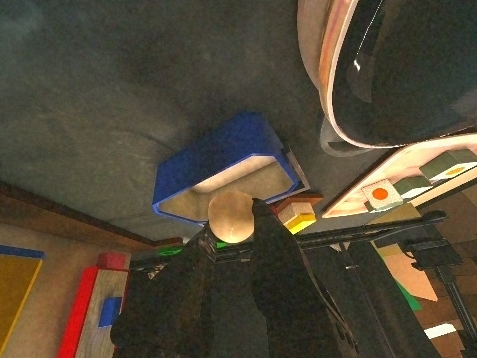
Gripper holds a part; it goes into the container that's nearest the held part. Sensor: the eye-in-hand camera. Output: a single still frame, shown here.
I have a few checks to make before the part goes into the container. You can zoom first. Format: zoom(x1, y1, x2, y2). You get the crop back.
zoom(60, 20, 350, 310)
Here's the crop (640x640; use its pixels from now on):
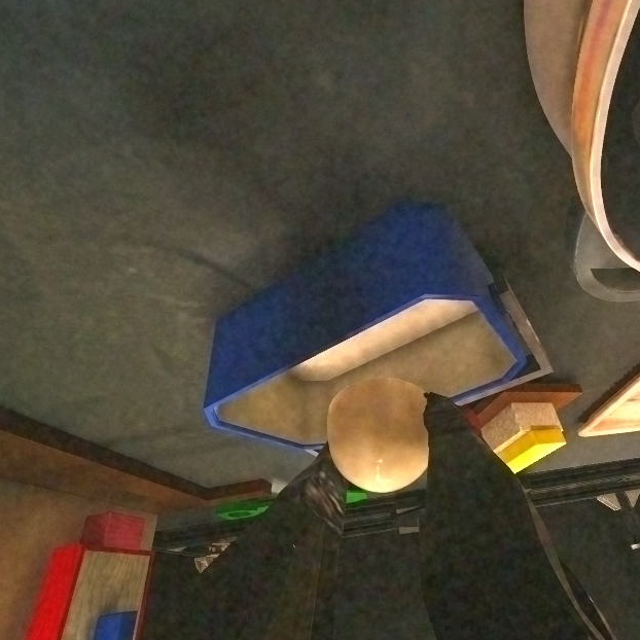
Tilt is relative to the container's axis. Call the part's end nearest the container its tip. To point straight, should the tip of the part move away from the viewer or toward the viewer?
toward
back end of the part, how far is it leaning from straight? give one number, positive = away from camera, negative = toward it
-17°
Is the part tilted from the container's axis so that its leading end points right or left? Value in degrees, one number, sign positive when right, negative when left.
+5
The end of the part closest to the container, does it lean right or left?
It leans right.
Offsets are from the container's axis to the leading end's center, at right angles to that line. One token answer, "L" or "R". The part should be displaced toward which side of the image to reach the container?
L
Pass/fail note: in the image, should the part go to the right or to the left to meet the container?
To the left
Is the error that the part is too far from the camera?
No
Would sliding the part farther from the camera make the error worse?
No
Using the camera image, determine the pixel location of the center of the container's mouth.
(364, 395)
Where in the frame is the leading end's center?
(381, 413)
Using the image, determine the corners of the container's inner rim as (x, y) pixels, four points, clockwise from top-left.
(194, 418), (459, 283), (527, 373), (316, 452)
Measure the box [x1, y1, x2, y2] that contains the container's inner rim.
[194, 283, 527, 452]
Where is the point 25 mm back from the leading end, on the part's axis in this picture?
(382, 474)
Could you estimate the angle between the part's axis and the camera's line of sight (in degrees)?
50°
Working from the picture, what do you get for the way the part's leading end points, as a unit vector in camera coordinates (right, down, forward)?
[-0.04, -0.64, 0.76]
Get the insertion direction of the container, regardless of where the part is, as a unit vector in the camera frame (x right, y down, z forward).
[-0.14, -0.83, 0.54]
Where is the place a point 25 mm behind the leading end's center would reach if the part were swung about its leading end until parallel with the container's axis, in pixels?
(390, 482)
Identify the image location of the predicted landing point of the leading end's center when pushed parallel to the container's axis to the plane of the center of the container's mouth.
(377, 382)
